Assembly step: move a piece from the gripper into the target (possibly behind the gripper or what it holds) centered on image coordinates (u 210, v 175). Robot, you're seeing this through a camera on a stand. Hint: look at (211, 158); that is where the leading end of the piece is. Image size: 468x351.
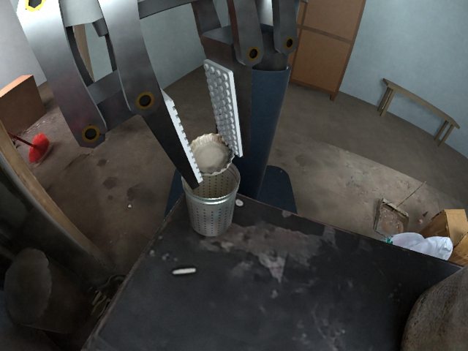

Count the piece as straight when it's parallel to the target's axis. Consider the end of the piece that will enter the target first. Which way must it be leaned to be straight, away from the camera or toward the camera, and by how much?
Toward the camera, 11.1°
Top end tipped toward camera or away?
toward
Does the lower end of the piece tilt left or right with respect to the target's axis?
right
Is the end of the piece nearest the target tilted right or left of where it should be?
right
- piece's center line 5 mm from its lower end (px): (210, 153)
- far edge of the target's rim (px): (211, 156)
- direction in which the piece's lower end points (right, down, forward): [0.06, 0.51, 0.86]
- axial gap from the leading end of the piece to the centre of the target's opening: 15.4 mm
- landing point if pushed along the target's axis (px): (211, 175)
